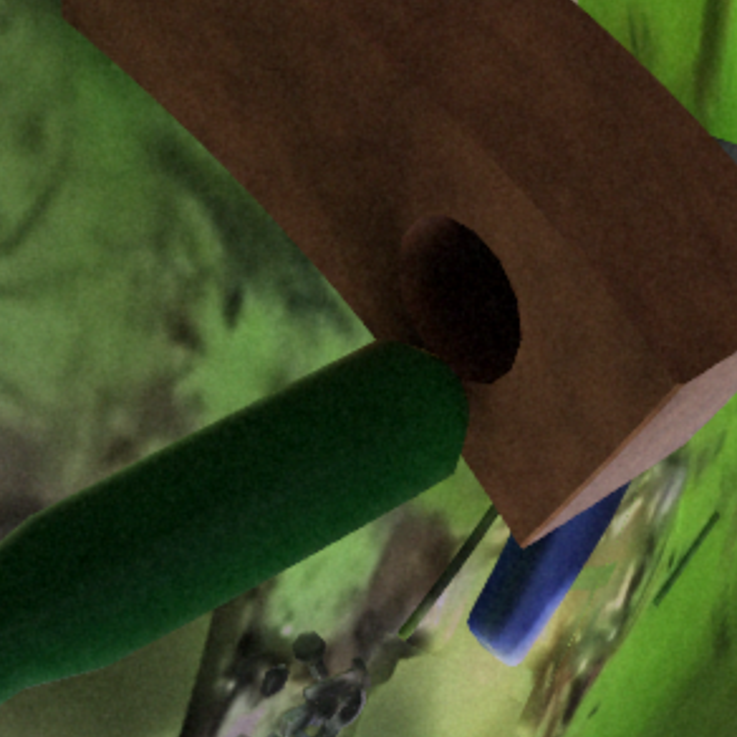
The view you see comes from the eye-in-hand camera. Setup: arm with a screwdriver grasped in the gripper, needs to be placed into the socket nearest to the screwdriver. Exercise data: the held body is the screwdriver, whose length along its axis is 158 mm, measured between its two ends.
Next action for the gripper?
Shift the screwdriver 8 mm up in the image and 10 mm towards the camera. Then guide it straight in.
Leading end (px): (439,394)
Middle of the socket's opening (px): (457,300)
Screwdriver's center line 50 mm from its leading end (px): (84,580)
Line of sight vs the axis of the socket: 48°
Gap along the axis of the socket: 1 mm
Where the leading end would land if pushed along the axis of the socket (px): (442,393)
